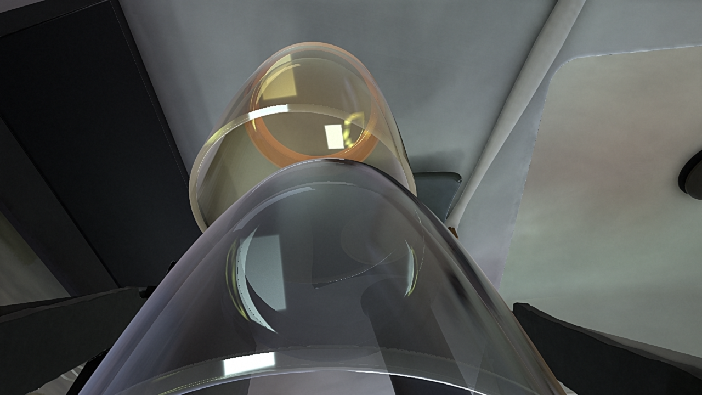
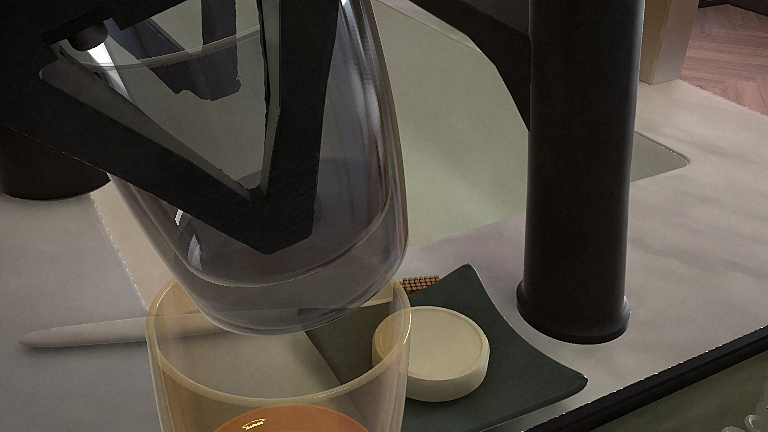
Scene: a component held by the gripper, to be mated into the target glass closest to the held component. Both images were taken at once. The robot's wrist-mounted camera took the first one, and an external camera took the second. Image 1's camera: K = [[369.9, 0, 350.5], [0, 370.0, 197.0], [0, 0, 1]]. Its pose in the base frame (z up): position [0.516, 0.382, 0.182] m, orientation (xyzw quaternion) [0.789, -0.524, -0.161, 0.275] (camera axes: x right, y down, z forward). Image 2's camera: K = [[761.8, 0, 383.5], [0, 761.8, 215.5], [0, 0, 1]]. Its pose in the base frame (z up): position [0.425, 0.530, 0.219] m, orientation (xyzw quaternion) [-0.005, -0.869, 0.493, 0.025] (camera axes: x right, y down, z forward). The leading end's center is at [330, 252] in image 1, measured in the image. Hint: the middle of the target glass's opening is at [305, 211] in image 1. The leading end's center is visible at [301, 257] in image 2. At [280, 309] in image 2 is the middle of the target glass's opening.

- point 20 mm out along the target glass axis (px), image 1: [300, 256]
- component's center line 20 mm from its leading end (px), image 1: [330, 290]
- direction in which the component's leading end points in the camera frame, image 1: [-0.04, -0.36, 0.93]
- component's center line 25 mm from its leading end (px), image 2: [274, 185]
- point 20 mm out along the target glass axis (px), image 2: [278, 247]
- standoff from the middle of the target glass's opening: 10 mm
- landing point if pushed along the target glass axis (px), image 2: [301, 285]
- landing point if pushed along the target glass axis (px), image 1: [330, 231]
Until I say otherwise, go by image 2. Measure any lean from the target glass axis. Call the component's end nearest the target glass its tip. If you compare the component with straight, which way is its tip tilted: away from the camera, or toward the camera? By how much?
Away from the camera, 5 degrees
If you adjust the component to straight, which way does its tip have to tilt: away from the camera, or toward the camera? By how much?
Toward the camera, 5 degrees
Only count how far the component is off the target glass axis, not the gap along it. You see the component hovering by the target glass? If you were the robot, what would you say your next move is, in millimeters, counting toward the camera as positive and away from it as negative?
+10 mm
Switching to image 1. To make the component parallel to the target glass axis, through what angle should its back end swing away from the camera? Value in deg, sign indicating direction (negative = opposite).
16
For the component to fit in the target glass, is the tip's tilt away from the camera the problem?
Yes
